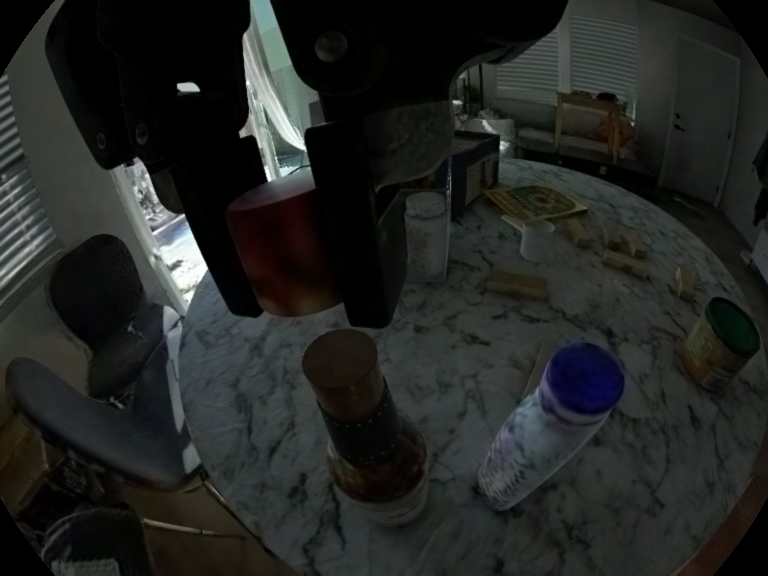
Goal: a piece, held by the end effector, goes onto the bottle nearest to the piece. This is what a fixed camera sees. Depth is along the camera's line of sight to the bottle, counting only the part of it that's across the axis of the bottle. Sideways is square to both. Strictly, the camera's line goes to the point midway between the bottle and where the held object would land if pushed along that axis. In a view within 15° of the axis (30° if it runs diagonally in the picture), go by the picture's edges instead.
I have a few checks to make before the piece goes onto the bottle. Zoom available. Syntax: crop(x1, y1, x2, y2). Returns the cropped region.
crop(120, 170, 430, 480)
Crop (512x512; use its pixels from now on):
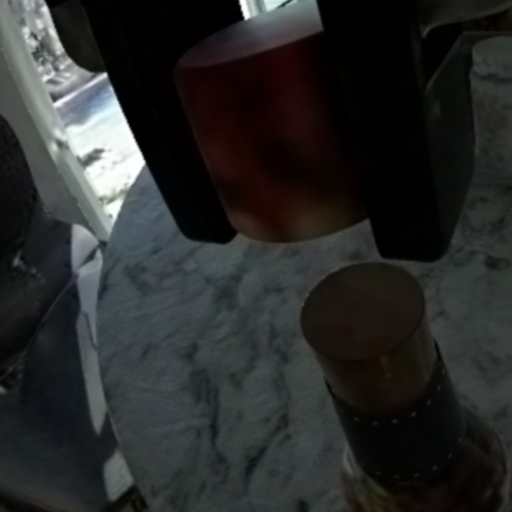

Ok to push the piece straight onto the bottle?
No. Swing the piece's top 4.4° toward the camera, pivoting on its lower end. Then push it straight on.
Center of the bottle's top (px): (360, 307)
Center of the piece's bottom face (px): (320, 178)
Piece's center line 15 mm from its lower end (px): (284, 71)
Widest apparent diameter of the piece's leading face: 198 px
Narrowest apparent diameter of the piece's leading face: 98 px
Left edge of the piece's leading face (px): (227, 211)
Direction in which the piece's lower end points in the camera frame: [0.17, 0.81, 0.56]
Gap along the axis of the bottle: 26 mm
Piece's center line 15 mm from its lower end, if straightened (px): (289, 73)
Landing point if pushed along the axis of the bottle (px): (362, 308)
